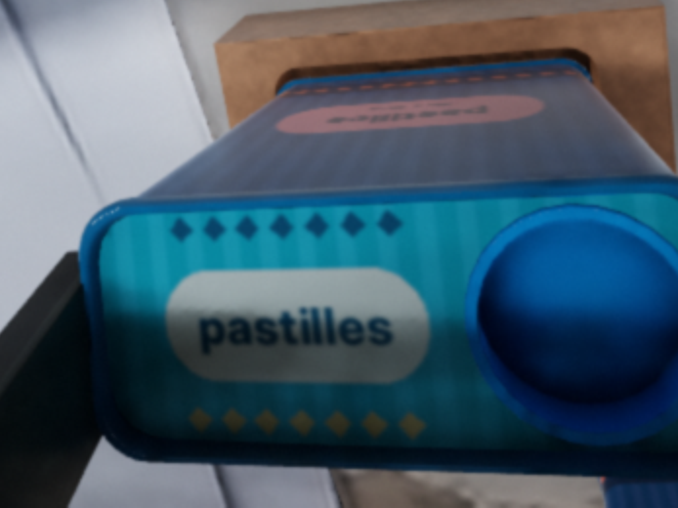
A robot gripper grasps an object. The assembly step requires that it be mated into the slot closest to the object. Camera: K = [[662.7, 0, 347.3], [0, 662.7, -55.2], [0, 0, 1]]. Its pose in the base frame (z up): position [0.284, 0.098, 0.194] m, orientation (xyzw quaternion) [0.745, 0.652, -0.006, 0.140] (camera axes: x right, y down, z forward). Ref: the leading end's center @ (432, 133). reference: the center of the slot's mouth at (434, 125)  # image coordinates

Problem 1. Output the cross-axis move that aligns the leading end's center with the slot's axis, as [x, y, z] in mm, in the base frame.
[0.9, 0.0, 0.0]
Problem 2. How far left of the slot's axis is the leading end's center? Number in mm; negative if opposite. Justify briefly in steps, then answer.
Leading end at (432, 133), slot at (434, 125)
Gap along the axis ≈ 6.2 mm
Pushed straight in, it lands at (433, 122)
Its miss has a component of 0.9 px left
Scale that way ≈ 3.76 px/mm
Offset = 0.9 / 3.76 = 0.2 mm
Answer: 0.2
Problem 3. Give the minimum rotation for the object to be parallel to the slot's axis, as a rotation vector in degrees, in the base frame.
[2, 12, 0]
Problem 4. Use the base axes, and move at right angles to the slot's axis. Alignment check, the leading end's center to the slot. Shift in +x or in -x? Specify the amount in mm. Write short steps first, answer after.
Move right ≈ 0.2 mm, along [0.25, 0.97, 0.00]
Move away from the camera ≈ 0.9 mm, along [0.97, -0.25, 0.00]
x: 0.2 × 0.25 + 0.9 × 0.97 = 0.9 mm
Answer: +x, 0.9 mm
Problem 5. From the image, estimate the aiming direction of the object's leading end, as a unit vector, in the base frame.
[0.21, -0.03, -0.98]
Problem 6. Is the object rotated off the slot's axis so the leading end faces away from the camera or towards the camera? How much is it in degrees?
Away, 12 degrees
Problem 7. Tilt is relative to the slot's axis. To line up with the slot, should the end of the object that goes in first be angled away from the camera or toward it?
toward
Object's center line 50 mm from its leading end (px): (415, 203)
